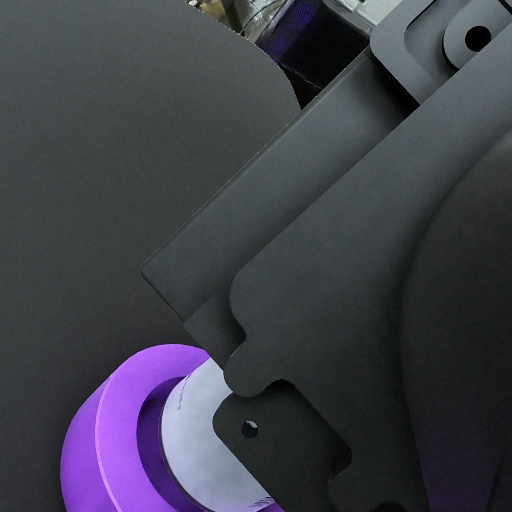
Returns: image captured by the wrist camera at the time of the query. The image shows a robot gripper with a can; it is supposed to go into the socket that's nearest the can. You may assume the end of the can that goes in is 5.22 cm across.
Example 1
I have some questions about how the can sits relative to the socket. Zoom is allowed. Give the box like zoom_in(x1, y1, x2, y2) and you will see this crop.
zoom_in(100, 212, 400, 512)
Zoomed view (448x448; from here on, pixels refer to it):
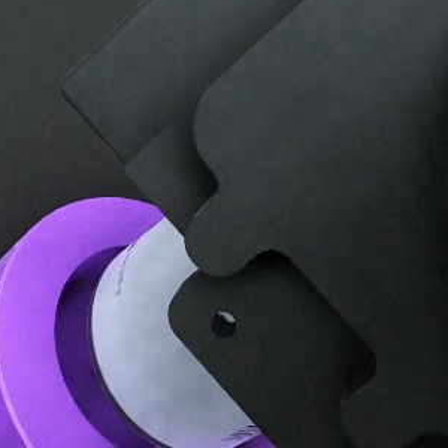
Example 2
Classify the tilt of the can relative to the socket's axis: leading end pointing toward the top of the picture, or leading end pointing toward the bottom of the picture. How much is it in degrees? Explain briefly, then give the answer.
Leading end at (177, 345)
10 mm back along its center line: (201, 329)
If it were straight, that would be at (201, 329)
The difference has a component of 0.8 px toward the bottom of the picture
At about 4.34 px/mm, that's 0.8 / 4.34 = 0.2 mm
Its rear end leans asin(0.2 / 10) = 1° that way, so its leading end points toward the top of the picture
So: 1 degree up
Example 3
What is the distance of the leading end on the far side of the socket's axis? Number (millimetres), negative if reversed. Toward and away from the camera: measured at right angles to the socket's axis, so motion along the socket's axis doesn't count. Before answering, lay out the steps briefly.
Leading end at (177, 345), socket at (154, 346)
Gap along the axis ≈ 3.0 mm
Pushed straight in, it lands at (170, 350)
Its miss has a component of 11.5 px further from the camera
Scale that way ≈ 3.2 px/mm
Offset = 11.5 / 3.2 = 3.6 mm
So: +3.6
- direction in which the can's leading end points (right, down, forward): [-0.61, 0.57, 0.55]
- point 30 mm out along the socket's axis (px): (227, 293)
